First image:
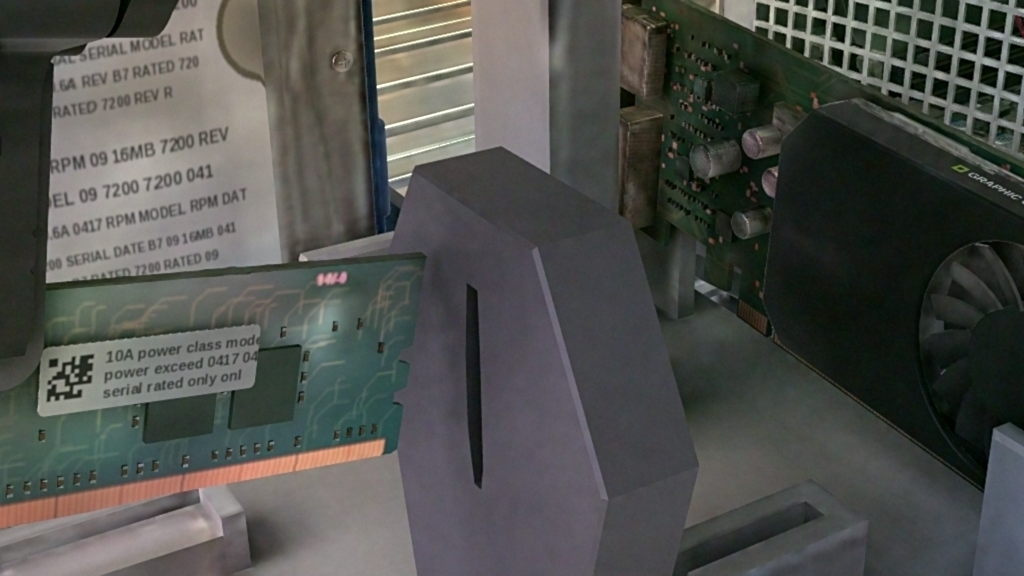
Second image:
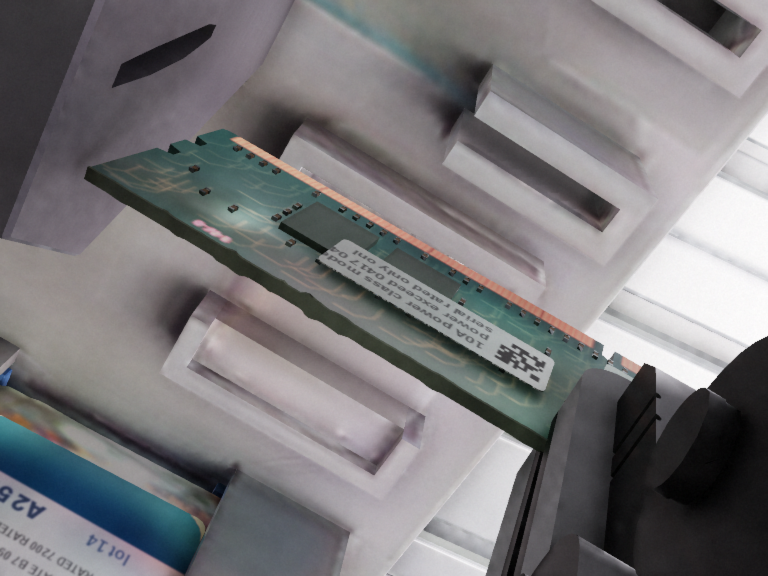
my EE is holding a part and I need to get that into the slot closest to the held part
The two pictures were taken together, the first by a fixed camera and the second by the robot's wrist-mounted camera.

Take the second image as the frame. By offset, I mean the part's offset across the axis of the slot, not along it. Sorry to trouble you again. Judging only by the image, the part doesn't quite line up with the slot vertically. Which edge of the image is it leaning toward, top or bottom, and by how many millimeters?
Bottom, 10.6 mm
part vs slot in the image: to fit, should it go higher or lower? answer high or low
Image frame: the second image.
high
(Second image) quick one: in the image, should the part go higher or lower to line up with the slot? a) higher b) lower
a
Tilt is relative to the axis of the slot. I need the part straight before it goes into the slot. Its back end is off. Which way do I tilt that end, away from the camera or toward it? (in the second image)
Away from the camera.
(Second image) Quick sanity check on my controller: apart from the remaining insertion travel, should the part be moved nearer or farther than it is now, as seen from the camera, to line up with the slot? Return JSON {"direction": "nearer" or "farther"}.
{"direction": "nearer"}
